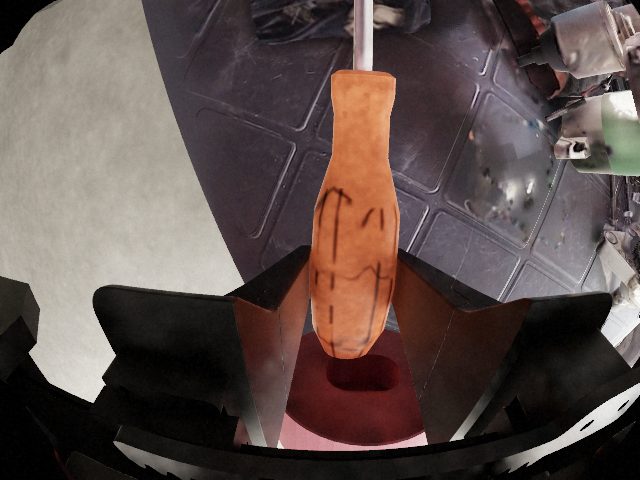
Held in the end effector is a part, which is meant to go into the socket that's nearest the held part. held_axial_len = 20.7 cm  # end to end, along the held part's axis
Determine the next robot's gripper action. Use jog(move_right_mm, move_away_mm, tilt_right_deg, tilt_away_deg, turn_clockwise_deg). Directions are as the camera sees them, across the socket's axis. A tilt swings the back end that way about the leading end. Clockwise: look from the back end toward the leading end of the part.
jog(8.9, -8.2, 0, 10, 0)
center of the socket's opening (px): (363, 371)
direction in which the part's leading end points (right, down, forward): [-0.01, 0.91, 0.42]
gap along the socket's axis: 4.0 mm
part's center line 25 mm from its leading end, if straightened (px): (350, 301)
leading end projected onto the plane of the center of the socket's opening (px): (344, 357)
